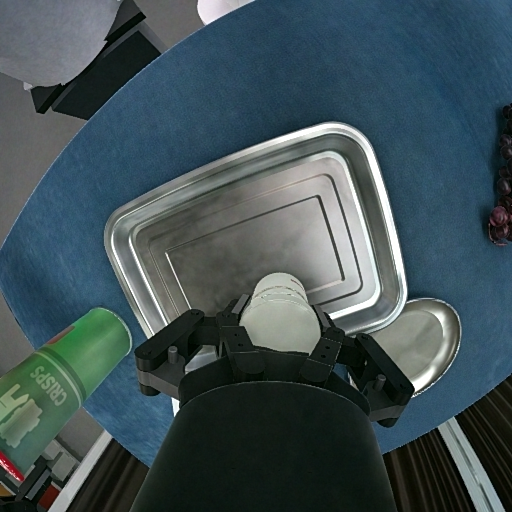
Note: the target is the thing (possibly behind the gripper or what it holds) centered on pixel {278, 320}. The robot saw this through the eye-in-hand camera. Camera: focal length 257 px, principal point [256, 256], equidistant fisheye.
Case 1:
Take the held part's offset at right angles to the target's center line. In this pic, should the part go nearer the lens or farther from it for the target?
Farther
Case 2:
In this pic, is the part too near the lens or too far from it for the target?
Too near
